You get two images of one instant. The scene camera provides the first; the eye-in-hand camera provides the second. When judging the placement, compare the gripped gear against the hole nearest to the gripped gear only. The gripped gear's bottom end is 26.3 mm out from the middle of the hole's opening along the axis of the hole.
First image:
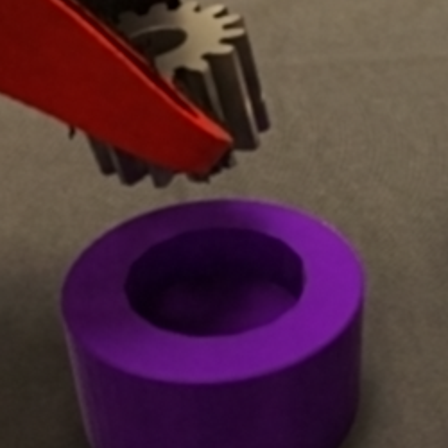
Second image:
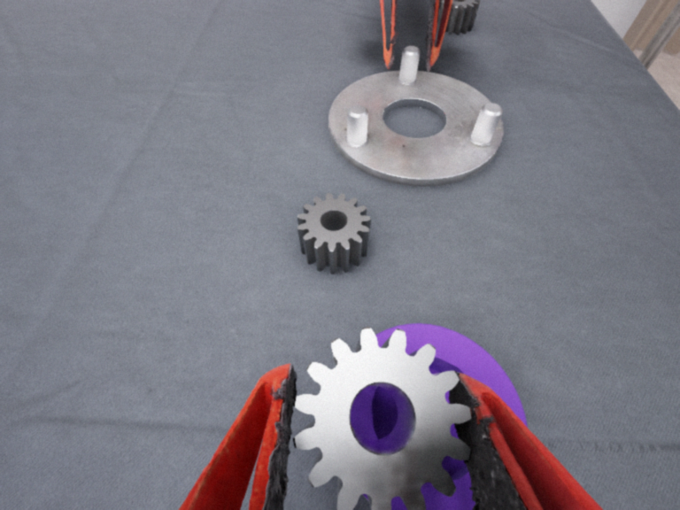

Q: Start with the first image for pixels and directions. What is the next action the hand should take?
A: Tilt the gripped gear's rear end 11° to the right, pivoting on its leading end. Shift the gripped gear 5.1 mm to the right and 22.8 mm nearer to the camera. Then guide it straight in.
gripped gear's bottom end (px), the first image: (183, 137)
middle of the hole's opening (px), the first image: (217, 277)
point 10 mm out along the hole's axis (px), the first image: (214, 244)
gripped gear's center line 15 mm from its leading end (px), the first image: (166, 83)
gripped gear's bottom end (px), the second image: (372, 411)
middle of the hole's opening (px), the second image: (429, 413)
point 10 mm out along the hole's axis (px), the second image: (435, 409)
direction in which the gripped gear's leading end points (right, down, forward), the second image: [0.00, 0.38, 0.93]
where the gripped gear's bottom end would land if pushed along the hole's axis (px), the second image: (367, 423)
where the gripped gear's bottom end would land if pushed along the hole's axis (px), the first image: (191, 226)
